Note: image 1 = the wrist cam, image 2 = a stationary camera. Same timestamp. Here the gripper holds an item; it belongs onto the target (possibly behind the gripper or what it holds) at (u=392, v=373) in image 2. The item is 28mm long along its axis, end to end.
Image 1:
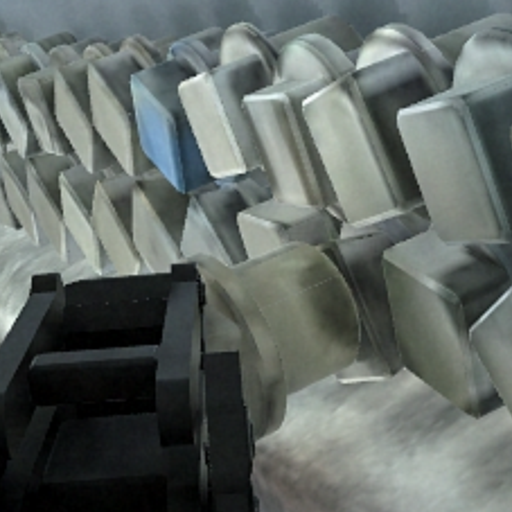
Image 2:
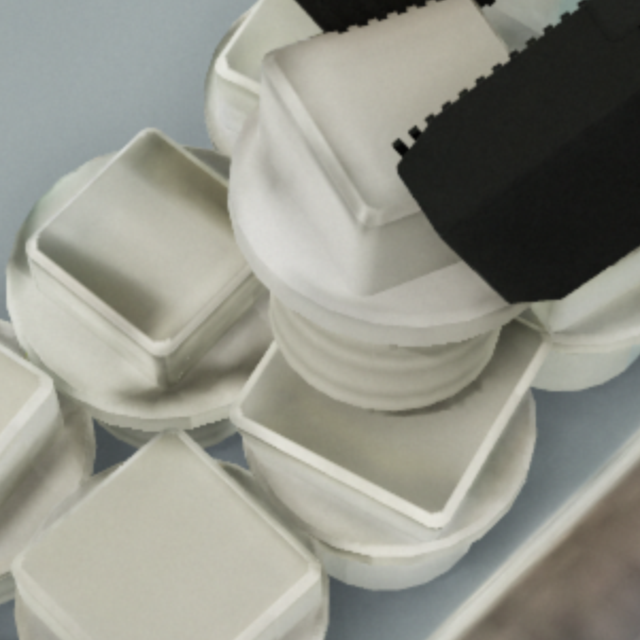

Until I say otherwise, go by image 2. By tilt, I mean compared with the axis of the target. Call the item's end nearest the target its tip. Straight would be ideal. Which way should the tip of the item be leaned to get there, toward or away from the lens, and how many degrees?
Away from the lens, 7.0°
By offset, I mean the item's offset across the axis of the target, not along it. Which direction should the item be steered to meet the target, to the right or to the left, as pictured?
It should be steered to the right.
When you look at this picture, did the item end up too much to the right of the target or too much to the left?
left
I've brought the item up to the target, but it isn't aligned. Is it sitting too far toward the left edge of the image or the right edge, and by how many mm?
The left edge, 1 mm
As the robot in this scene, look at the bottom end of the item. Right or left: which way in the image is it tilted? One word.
left
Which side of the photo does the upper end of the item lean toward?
The right.
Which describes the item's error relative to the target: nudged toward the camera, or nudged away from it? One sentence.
It's nudged away from the camera.
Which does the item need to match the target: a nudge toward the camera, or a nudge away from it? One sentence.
It needs a nudge toward the camera.
